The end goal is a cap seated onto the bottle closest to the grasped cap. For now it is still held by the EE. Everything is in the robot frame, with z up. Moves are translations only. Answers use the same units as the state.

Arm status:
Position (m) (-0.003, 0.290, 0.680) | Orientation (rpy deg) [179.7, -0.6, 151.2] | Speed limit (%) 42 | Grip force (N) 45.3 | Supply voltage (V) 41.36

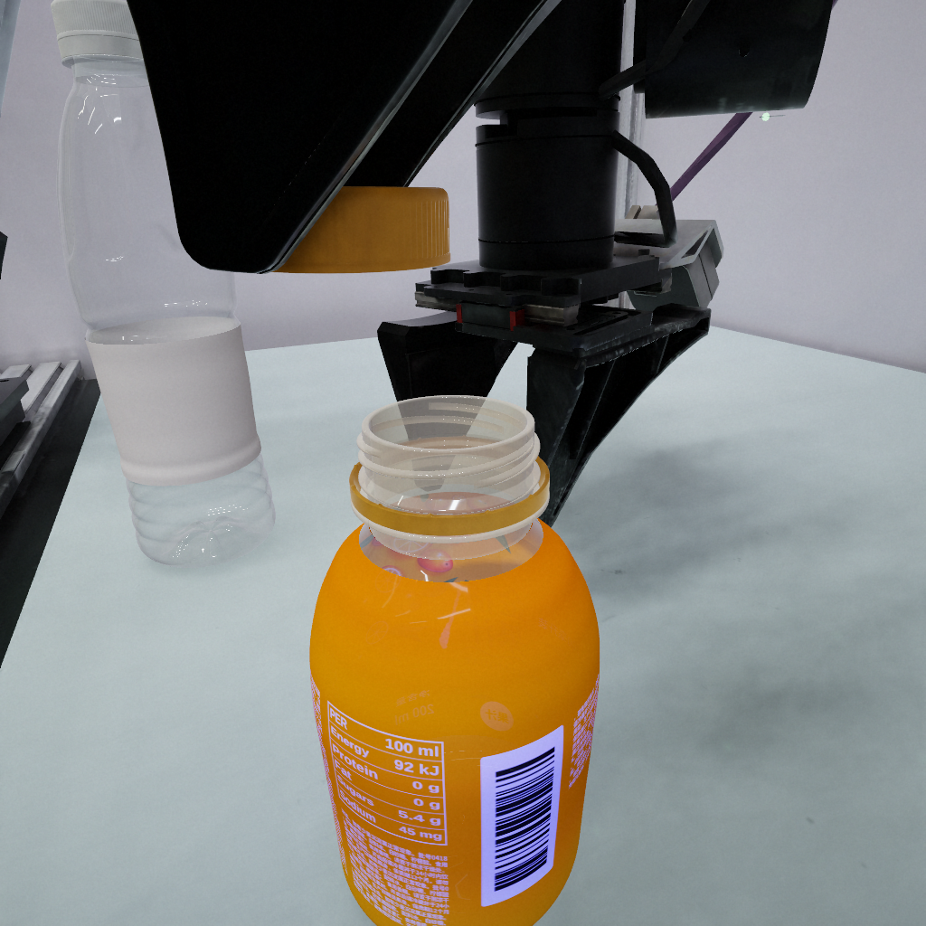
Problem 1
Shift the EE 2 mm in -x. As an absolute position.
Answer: (-0.005, 0.290, 0.680)
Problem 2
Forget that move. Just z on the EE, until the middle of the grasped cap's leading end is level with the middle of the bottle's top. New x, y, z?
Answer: (-0.003, 0.290, 0.650)
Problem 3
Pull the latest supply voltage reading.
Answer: 41.36 V
